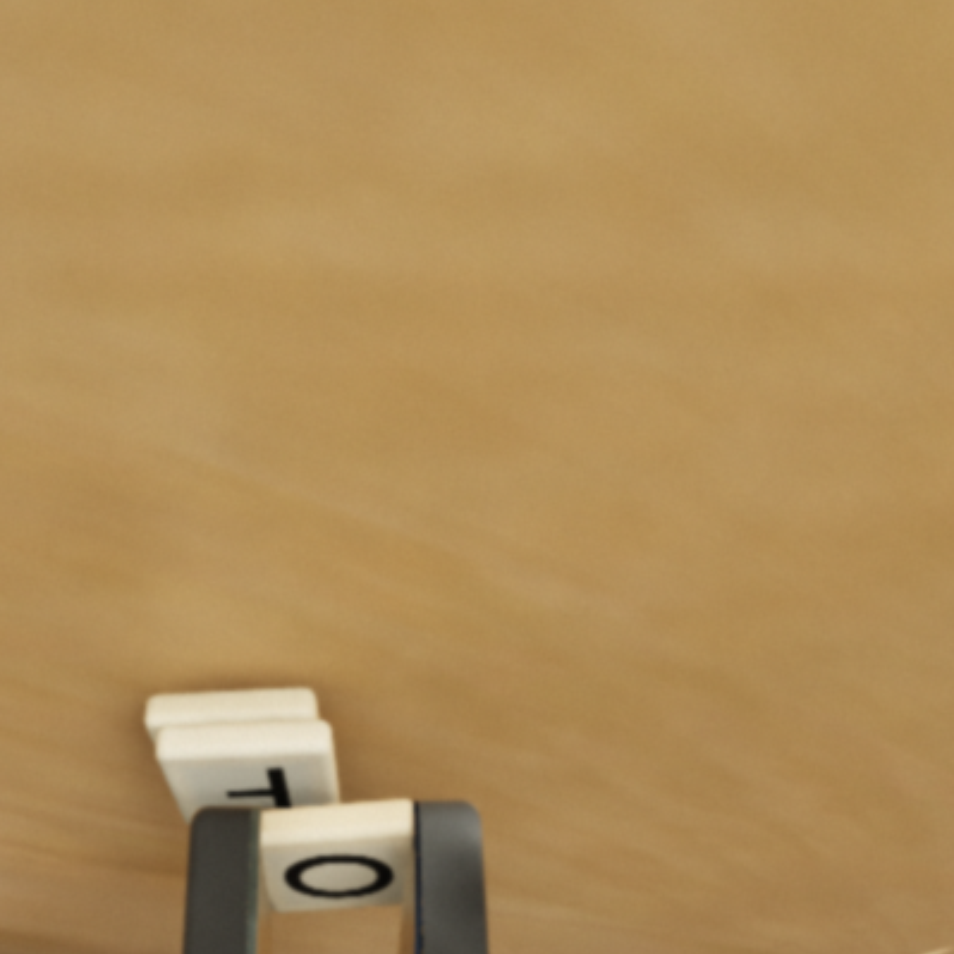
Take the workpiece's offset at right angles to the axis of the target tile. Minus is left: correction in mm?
-9.5 mm

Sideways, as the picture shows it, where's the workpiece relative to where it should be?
Too far right

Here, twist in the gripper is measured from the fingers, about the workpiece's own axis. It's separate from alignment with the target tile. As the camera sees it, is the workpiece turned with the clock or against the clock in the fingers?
against

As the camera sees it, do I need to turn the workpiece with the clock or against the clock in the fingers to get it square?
with

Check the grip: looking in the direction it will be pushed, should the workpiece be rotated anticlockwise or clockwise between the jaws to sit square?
It should be rotated clockwise between the jaws.

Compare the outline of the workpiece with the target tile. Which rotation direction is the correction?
Clockwise

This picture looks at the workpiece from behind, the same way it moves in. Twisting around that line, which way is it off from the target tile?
Counterclockwise.

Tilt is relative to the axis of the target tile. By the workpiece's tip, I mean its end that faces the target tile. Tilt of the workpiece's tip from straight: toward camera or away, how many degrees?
Away, 3.7°
